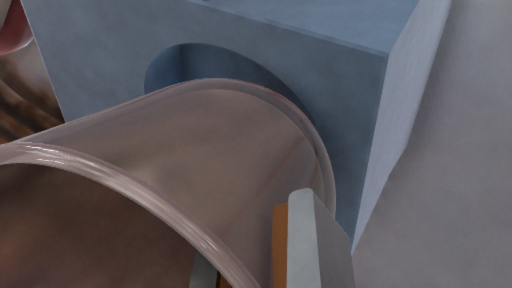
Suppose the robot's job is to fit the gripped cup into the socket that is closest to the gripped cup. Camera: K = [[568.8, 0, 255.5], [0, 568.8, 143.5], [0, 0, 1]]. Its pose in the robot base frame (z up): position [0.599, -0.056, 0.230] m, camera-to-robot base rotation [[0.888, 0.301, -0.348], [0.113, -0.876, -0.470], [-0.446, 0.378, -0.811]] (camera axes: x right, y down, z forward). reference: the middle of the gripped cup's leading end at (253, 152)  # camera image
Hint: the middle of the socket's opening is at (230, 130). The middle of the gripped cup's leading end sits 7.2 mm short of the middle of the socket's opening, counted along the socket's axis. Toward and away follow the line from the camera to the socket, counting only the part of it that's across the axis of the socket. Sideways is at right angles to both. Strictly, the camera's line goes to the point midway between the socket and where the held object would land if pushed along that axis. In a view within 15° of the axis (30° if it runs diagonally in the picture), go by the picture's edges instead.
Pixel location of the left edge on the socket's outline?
(146, 70)

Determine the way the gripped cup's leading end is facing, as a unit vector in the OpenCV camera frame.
[0.41, -0.48, 0.77]

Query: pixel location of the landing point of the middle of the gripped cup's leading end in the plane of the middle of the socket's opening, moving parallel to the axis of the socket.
(266, 134)

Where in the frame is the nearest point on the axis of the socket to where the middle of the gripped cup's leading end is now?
(216, 147)

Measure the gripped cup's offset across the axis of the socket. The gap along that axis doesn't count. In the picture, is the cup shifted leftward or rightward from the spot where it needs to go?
It's shifted rightward.

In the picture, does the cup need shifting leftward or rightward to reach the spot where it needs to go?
It needs shifting leftward.

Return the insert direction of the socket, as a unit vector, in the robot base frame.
[0.00, 0.34, -0.94]

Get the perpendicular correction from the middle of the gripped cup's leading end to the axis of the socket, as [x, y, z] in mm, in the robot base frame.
[-11.2, -3.0, -1.1]

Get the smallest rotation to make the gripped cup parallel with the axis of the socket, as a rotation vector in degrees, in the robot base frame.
[14, -3, -1]

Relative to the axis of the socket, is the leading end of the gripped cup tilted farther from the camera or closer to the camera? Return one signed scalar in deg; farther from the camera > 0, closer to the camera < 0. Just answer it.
14

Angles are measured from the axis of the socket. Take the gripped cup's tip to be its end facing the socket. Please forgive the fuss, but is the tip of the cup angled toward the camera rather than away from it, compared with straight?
No

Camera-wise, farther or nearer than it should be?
Nearer

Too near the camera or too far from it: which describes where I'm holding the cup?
Too near the camera.

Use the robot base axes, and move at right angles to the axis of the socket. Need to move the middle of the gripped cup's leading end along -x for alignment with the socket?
yes
